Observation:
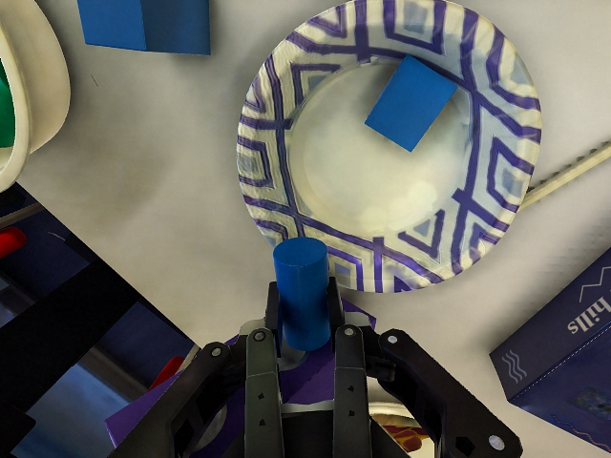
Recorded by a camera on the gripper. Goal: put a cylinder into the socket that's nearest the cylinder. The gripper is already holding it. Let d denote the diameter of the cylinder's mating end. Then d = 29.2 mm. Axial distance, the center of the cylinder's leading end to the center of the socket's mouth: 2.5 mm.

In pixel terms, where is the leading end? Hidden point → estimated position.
[307, 332]
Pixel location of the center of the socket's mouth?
[281, 345]
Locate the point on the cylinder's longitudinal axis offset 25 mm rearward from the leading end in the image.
[304, 301]
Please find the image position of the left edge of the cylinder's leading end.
[283, 333]
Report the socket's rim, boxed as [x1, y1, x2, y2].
[256, 327, 306, 366]
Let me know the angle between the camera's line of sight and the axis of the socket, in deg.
42
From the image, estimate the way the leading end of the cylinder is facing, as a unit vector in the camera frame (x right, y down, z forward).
[0.07, 0.88, 0.47]
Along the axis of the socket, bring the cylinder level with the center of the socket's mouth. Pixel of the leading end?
[307, 335]
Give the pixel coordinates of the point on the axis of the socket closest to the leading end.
[281, 342]
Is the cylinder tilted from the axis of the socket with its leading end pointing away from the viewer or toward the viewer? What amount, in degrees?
0°
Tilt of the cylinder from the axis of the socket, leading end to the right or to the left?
right
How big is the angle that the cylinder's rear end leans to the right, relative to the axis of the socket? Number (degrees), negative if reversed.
-7
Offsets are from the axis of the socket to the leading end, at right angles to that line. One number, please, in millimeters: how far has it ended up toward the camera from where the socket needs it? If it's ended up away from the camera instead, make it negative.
-8 mm
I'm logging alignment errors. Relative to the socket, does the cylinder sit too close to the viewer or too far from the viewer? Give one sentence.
It sits too far from the viewer.
